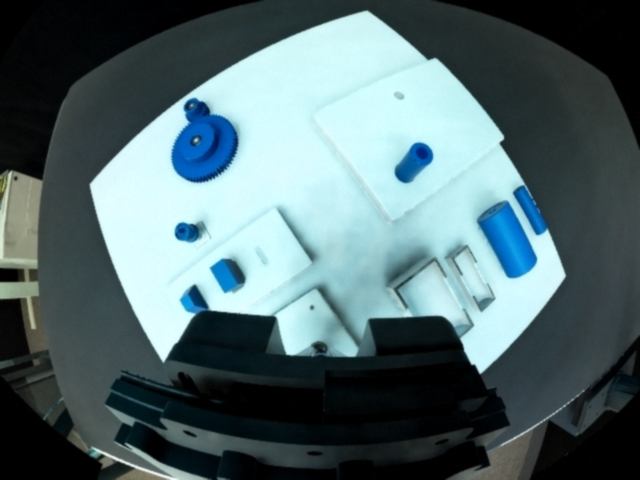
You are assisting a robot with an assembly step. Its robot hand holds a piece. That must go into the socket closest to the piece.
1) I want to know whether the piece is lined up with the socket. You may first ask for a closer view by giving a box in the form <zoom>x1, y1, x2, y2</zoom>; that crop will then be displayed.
<zoom>260, 300, 360, 400</zoom>
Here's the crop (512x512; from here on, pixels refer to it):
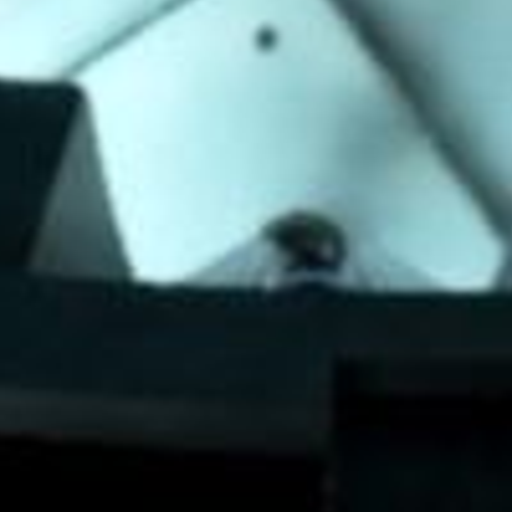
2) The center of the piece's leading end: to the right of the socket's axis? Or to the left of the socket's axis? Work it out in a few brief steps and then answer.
Leading end at (311, 280), socket at (300, 251)
Gap along the axis ≈ 1.8 mm
Pushed straight in, it lands at (311, 275)
Its miss has a component of 12.0 px right
Scale that way ≈ 7.0 px/mm
Offset = 12.0 / 7.0 = 1.7 mm
Answer: right
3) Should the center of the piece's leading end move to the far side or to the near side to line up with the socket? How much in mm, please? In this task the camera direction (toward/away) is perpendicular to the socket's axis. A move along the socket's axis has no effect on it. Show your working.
Leading end at (311, 280), socket at (300, 251)
Gap along the axis ≈ 1.8 mm
Pushed straight in, it lands at (311, 275)
Its miss has a component of 23.9 px to the far side
Scale that way ≈ 6.35 px/mm
Offset = 23.9 / 6.35 = 3.8 mm
Answer: near side, 3.8 mm
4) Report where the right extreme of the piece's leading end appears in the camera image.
(341, 281)
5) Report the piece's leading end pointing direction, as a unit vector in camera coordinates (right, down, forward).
[0.02, 0.23, 0.97]
